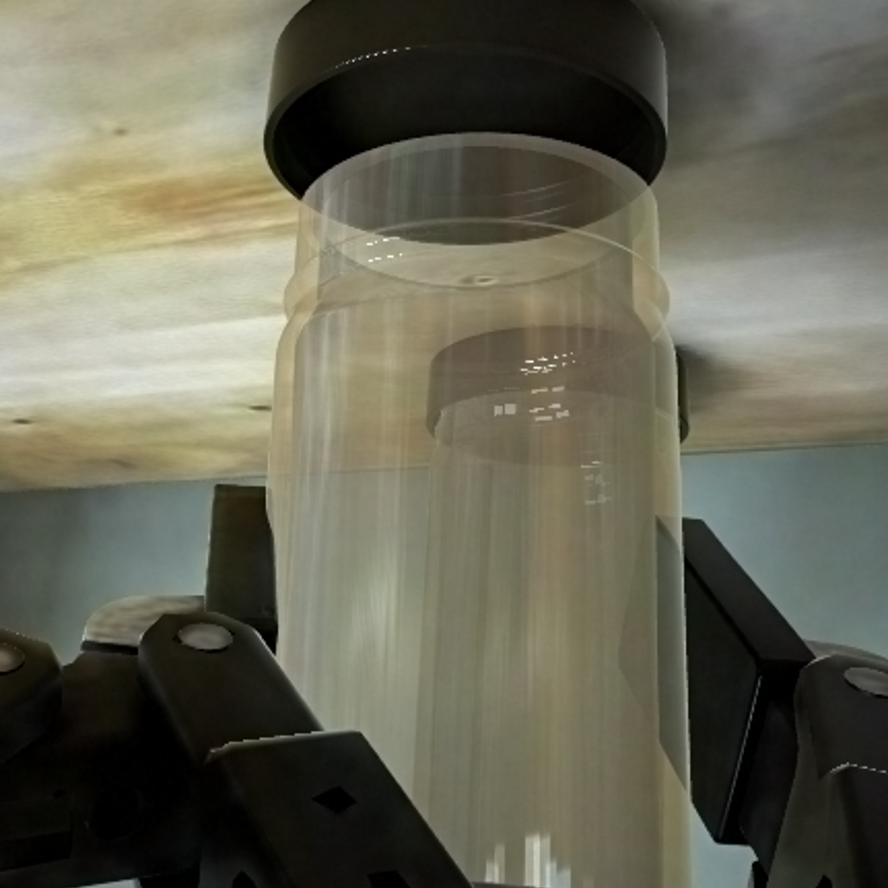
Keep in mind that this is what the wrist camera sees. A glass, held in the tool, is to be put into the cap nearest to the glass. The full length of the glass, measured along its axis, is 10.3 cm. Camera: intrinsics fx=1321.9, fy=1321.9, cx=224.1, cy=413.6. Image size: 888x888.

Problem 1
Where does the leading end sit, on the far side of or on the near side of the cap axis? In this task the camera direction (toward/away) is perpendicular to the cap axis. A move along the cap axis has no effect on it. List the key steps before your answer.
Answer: Leading end at [473, 222], cap at [459, 159]
Gap along the axis ≈ 6.1 mm
Pushed straight in, it lands at [475, 179]
Its miss has a component of 20.2 px to the far side
Scale that way ≈ 3.88 px/mm
Offset = 20.2 / 3.88 = 5.2 mm
So: far side
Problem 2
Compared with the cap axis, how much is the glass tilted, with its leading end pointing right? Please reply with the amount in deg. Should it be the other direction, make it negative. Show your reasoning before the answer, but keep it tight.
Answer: Leading end at [473, 222]
50 mm back along its center line: [466, 613]
If it were straight, that would be at [453, 613]
The difference has a component of 12.2 px right
At about 8.81 px/mm, that's 12.2 / 8.81 = 1.4 mm
Its back end leans asin(1.4 / 50) = 2° that way, so its leading end points left
So: -2
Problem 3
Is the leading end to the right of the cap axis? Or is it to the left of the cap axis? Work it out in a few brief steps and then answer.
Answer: Leading end at [473, 222], cap at [459, 159]
Gap along the axis ≈ 6.1 mm
Pushed straight in, it lands at [475, 179]
Its miss has a component of 17.0 px right
Scale that way ≈ 8.01 px/mm
Offset = 17.0 / 8.01 = 2.1 mm
So: right
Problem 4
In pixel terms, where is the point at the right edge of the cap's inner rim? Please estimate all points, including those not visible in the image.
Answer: [655, 162]
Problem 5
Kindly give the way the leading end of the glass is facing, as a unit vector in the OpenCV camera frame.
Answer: [0.07, -0.95, 0.31]
